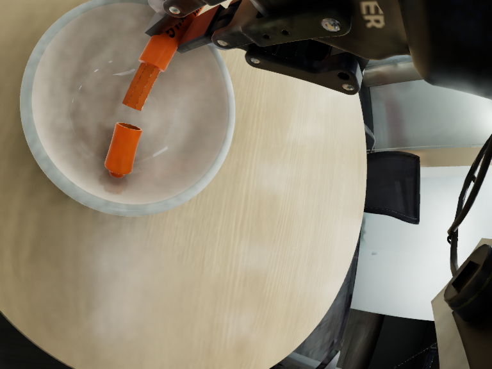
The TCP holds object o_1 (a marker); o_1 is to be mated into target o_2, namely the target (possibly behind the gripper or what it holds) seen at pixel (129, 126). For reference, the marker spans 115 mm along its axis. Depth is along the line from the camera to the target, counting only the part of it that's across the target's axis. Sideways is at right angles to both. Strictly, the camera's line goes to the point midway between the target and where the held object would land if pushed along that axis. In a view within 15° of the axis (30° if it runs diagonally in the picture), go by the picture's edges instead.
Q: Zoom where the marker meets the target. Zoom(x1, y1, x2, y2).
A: zoom(70, 30, 190, 150)
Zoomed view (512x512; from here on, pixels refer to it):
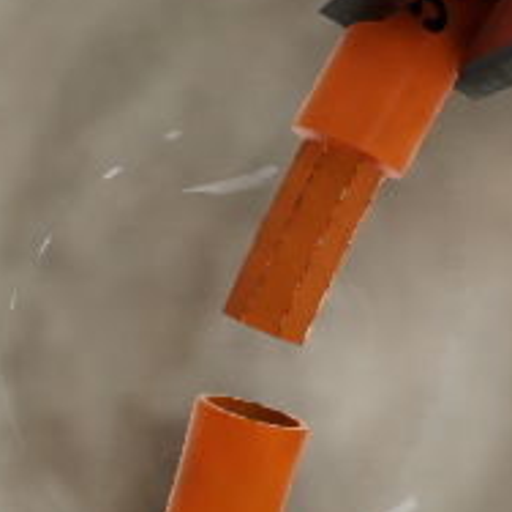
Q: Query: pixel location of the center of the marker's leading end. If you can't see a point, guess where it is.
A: [262, 329]
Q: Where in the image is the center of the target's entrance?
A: [253, 411]
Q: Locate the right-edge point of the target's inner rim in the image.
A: [301, 425]
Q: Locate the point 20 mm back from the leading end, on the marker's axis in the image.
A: [324, 198]
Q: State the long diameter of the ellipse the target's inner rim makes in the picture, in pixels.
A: 99 px
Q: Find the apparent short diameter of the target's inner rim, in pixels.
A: 16 px
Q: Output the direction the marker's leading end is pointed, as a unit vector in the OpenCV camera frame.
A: [-0.45, 0.88, 0.16]
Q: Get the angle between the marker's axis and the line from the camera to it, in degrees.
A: 87°
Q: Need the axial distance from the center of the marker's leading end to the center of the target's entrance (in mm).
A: 11.7 mm
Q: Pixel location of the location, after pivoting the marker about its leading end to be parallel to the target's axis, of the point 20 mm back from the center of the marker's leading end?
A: [313, 193]
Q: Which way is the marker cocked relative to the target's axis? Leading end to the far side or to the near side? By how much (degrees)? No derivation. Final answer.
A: Near side, 1°
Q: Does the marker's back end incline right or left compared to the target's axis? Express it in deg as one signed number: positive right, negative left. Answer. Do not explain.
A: 5
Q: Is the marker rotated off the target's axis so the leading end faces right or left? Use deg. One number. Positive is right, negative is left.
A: -5
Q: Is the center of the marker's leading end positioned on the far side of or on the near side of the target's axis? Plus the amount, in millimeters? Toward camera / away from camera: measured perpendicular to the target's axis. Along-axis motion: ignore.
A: Unclear from this view: somewhere between 8.0 mm to the near side and 3.0 mm to the far side. A closer look or another angle would help.
